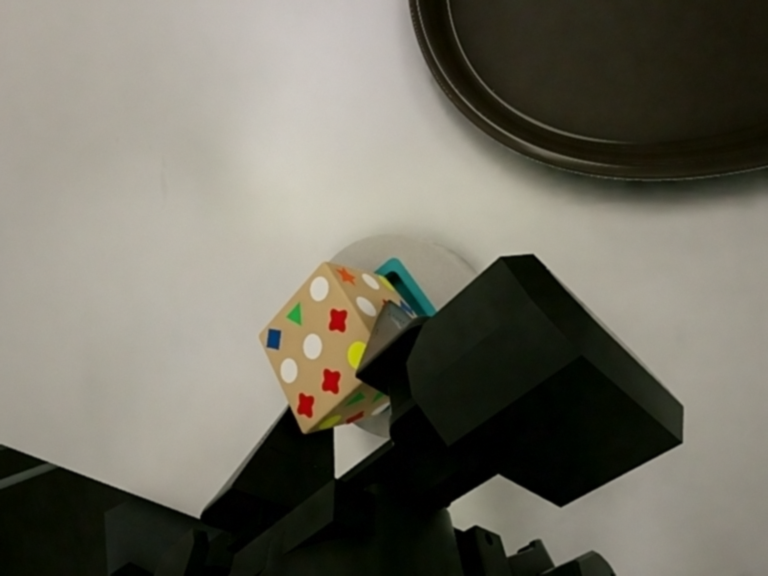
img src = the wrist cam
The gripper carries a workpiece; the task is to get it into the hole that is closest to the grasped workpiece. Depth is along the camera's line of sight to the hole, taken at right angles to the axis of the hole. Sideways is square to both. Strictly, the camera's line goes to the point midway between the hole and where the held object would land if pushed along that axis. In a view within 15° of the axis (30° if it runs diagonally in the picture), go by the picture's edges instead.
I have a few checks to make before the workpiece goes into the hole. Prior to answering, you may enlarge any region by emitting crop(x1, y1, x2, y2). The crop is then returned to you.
crop(240, 220, 530, 510)
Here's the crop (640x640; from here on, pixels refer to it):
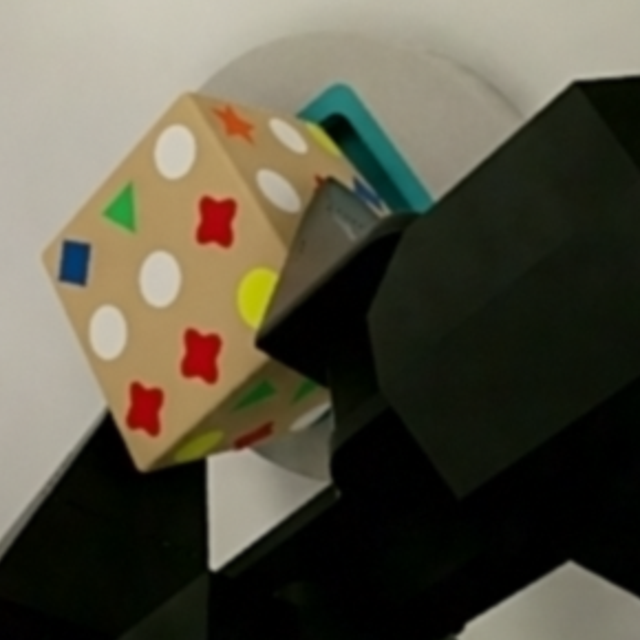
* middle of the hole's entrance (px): (321, 258)
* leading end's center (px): (314, 275)
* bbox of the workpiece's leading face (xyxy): [199, 124, 455, 431]
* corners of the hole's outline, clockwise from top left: (193, 232), (336, 102), (472, 289), (306, 409)
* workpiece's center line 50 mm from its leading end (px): (181, 279)
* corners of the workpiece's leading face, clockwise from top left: (321, 124), (455, 286), (306, 431), (199, 265)
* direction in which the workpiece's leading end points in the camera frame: [0.55, 0.11, 0.83]
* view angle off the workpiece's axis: 33 deg
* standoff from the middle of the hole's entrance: 6.8 mm
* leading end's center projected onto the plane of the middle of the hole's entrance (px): (325, 270)
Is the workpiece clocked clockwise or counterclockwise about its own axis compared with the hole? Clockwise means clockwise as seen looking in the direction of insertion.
counterclockwise
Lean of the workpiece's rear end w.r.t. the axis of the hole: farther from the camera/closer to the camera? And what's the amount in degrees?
farther, 3 deg
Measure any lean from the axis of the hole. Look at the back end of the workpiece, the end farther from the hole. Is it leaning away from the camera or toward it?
Away
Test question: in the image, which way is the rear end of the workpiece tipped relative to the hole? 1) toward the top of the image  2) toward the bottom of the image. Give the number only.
1
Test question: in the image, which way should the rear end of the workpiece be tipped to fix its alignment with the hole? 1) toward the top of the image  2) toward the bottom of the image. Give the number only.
2
